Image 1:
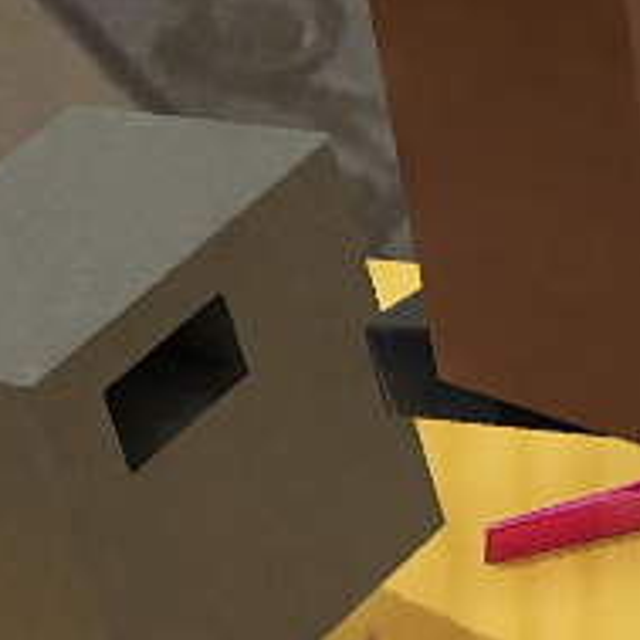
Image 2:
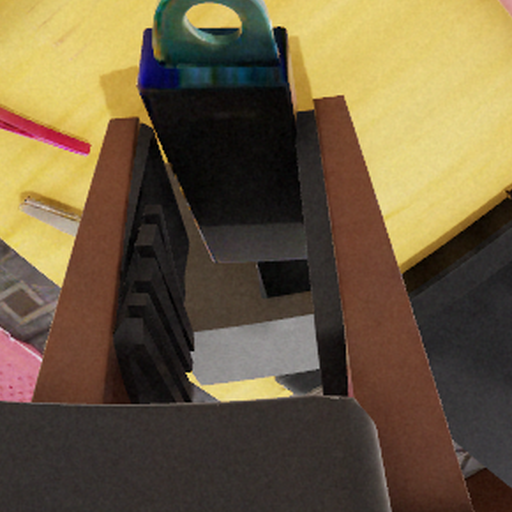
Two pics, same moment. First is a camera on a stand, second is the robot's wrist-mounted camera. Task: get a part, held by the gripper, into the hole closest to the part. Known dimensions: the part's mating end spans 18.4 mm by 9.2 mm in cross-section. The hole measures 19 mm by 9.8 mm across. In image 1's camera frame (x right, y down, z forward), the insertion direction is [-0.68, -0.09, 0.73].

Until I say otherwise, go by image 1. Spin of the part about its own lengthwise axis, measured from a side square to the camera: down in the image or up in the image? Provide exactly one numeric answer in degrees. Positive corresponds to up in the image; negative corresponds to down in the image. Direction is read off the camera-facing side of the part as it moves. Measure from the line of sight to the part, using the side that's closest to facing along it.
-28.1
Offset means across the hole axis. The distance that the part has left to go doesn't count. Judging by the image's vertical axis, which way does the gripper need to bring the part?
Down
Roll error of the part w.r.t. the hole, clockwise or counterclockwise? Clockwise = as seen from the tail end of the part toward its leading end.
Clockwise
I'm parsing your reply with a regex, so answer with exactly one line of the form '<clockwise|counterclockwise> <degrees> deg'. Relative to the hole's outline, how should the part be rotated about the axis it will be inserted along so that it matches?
counterclockwise 6.6 deg
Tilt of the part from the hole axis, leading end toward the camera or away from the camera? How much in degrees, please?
3.6° away
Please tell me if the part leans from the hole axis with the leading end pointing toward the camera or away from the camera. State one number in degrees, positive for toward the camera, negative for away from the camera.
-3.6
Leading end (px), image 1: (432, 328)
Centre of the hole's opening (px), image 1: (177, 382)
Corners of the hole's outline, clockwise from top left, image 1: (102, 391), (222, 289), (249, 373), (131, 476)
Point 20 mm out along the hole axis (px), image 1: (334, 410)
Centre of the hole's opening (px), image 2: (301, 272)
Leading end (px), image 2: (263, 240)
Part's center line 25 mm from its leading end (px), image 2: (246, 172)
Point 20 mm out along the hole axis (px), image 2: (292, 228)
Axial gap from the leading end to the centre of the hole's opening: 30.1 mm
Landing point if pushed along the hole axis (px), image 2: (281, 305)
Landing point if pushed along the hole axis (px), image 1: (190, 291)
